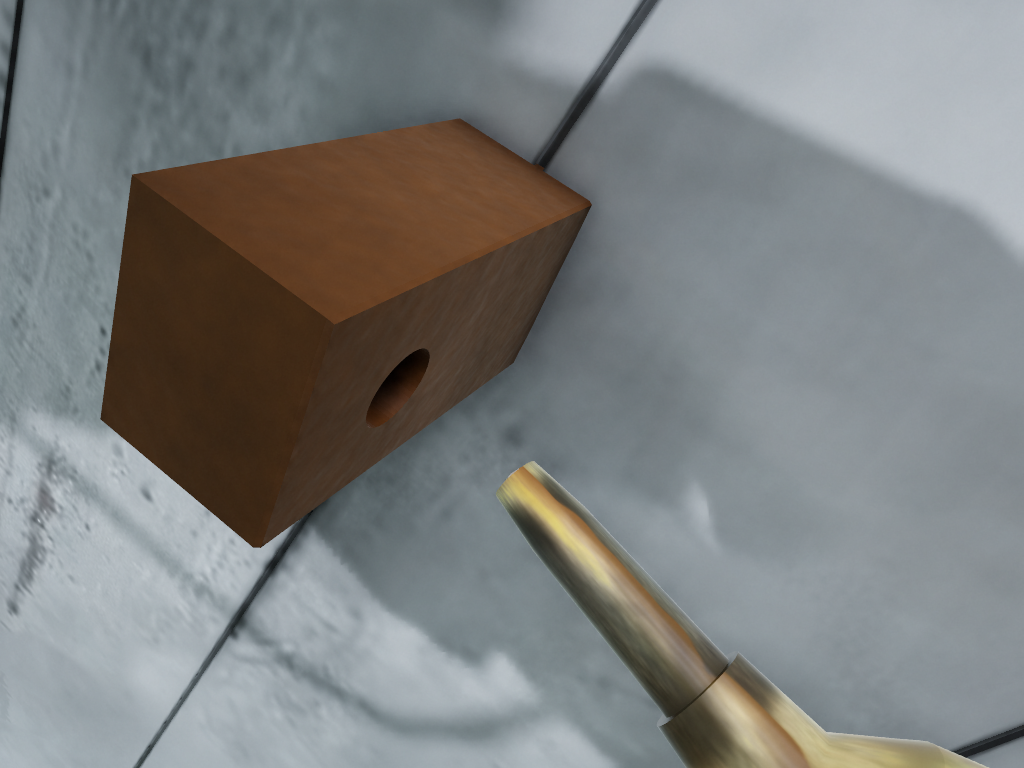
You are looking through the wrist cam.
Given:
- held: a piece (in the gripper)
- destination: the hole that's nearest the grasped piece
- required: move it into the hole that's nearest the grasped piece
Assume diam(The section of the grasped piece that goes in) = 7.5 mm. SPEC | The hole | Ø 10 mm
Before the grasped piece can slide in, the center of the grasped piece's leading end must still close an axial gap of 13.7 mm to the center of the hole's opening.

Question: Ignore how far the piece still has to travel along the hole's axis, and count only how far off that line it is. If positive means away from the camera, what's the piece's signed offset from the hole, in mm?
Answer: +7 mm
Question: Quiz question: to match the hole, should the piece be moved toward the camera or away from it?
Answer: Toward it
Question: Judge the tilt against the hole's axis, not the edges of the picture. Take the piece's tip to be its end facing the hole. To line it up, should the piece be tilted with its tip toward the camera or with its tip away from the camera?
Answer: Tilt it 5.2° with its tip toward the camera.
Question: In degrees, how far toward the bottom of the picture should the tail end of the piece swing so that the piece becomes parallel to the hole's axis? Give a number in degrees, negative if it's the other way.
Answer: -12.5
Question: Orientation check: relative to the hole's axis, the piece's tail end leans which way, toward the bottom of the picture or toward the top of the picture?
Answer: Down
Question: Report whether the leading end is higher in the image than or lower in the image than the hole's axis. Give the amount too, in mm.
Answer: 0 mm
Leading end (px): (511, 473)
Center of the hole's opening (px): (398, 388)
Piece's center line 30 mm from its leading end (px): (706, 702)
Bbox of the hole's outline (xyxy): [365, 348, 429, 428]
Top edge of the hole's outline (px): (427, 350)
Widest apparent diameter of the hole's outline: 97 px
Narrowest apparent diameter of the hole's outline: 31 px
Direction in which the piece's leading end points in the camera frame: [-0.64, -0.71, 0.31]
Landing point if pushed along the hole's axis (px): (414, 401)
